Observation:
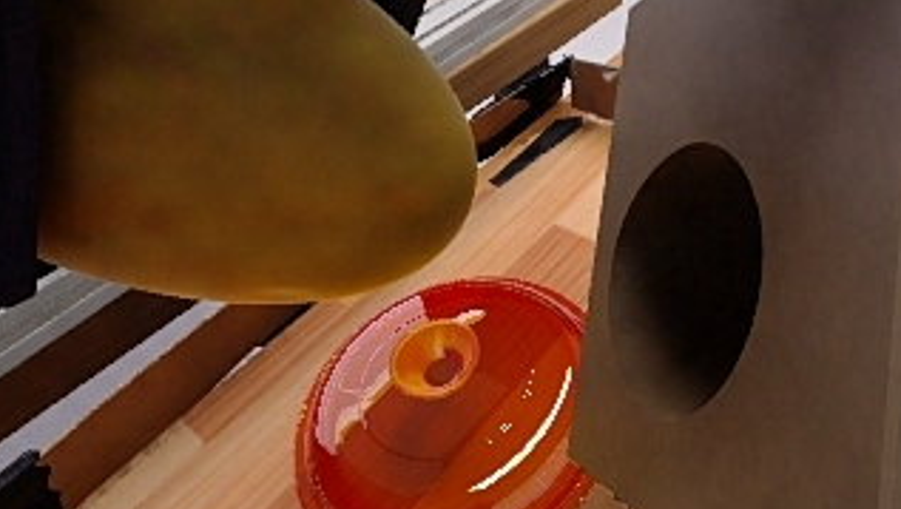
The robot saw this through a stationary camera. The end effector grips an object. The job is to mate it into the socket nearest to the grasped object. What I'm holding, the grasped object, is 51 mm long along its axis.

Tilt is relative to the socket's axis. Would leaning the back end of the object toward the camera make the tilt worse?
Yes

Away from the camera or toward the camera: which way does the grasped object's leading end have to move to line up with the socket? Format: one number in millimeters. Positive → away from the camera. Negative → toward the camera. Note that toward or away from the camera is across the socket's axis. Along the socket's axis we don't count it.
3.3

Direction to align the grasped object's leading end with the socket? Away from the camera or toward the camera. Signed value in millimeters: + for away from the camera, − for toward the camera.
3.3

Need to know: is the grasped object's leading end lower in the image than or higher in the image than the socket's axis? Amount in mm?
3.4 mm higher

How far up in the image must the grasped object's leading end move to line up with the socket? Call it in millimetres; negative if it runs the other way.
-3.4

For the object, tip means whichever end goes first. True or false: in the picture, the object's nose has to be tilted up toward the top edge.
True

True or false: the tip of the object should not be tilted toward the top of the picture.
False

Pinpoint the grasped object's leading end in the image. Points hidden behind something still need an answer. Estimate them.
x=465, y=209

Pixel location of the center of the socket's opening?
x=670, y=274

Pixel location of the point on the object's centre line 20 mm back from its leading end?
x=274, y=137

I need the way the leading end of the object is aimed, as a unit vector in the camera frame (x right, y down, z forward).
[0.85, 0.35, 0.40]

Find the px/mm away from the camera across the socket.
4.1

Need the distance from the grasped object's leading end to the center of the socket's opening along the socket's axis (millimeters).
28.4

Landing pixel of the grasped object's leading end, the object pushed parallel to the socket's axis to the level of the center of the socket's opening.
x=689, y=250

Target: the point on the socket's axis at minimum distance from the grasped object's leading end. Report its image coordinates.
x=453, y=238

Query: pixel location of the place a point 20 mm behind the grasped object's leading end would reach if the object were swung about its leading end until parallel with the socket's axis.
x=264, y=172
